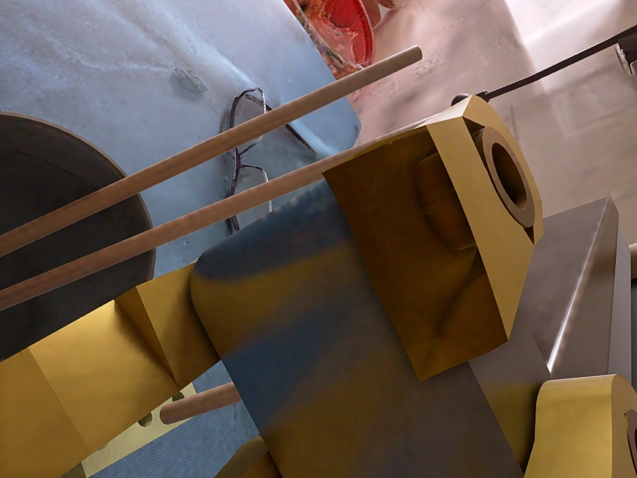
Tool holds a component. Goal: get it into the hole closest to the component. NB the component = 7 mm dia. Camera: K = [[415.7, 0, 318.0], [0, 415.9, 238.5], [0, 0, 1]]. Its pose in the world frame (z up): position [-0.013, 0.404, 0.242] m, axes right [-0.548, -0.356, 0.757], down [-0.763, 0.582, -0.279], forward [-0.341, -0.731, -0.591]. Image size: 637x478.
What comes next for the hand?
Swing the component's tail end 6 degrees toward the top of the picture and 10 degrees away from the viewer, pivoting on its leading end. Move the component 0.0032 m toward the top of the picture and 0.0006 m away from the viewer. Then guide it straight in.
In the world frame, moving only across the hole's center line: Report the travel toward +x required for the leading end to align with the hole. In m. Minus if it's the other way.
+0.0023
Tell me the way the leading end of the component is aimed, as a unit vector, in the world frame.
[0.00, 0.21, -0.98]
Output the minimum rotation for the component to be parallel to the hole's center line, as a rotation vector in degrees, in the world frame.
[12, 0, 0]
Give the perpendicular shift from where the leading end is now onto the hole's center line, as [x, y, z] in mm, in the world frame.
[2.3, -2.0, -0.9]
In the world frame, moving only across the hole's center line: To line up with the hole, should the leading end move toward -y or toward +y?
-y
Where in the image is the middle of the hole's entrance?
(144, 416)
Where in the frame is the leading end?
(166, 414)
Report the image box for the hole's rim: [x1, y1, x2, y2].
[135, 406, 152, 427]
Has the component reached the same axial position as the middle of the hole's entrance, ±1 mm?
no
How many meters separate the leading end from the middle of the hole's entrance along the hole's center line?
0.0099 m
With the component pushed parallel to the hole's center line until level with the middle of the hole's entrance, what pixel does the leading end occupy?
(146, 425)
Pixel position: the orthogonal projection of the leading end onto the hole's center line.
(164, 405)
